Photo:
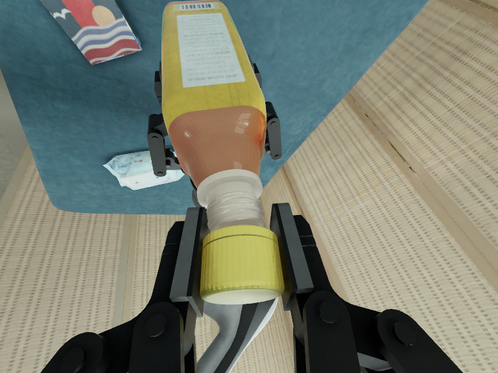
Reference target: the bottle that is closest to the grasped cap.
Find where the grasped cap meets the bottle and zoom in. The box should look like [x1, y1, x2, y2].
[140, 160, 310, 330]
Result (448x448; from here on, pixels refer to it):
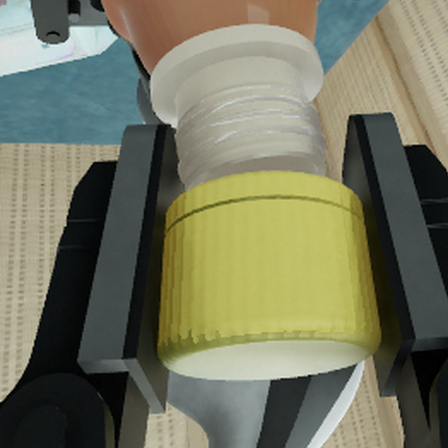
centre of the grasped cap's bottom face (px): (264, 213)
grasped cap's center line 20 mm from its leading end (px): (270, 351)
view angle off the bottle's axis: 69°
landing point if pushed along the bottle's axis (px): (256, 170)
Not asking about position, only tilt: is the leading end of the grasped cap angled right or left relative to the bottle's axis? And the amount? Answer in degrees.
right, 8°
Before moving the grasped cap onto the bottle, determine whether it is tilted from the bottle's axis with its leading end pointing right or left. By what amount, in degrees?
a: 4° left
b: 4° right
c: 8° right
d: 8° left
c
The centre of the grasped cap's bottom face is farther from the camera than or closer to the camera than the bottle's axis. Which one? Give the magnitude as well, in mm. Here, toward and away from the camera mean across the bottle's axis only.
closer, 5.8 mm
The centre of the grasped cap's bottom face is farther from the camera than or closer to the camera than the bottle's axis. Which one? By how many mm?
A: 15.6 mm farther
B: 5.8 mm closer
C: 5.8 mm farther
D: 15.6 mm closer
B
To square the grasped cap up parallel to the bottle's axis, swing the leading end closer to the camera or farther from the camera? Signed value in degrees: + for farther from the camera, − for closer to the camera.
-5
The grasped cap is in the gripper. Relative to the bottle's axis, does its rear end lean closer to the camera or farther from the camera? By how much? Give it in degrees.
closer, 5°
